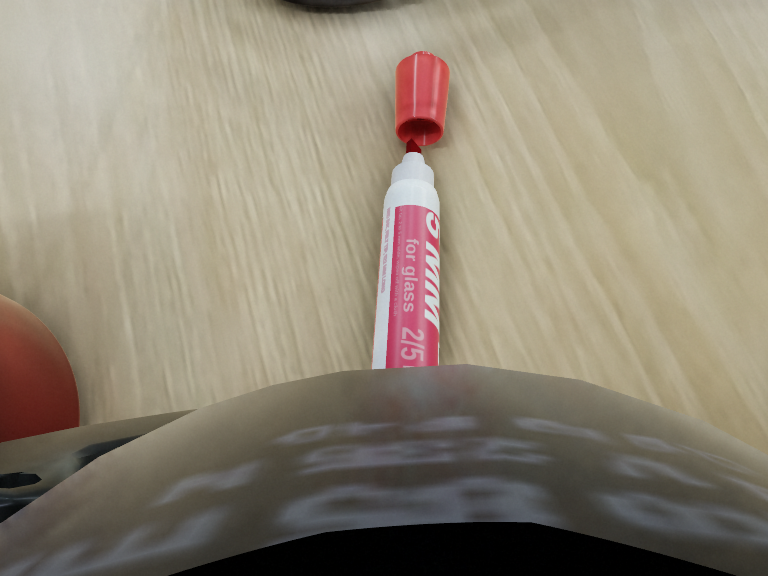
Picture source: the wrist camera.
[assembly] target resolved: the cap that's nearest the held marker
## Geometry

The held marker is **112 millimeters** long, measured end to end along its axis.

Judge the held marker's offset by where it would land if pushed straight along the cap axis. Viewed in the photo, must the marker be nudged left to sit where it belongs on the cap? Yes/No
No

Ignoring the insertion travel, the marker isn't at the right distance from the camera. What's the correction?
Bring it closer to the camera.

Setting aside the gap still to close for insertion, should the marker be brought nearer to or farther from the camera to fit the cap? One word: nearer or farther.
nearer

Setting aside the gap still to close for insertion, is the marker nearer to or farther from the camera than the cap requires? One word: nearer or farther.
farther

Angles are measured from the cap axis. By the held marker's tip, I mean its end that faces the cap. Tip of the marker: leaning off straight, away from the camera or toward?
Away

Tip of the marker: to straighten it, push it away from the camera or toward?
Toward

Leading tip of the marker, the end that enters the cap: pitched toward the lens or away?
Away
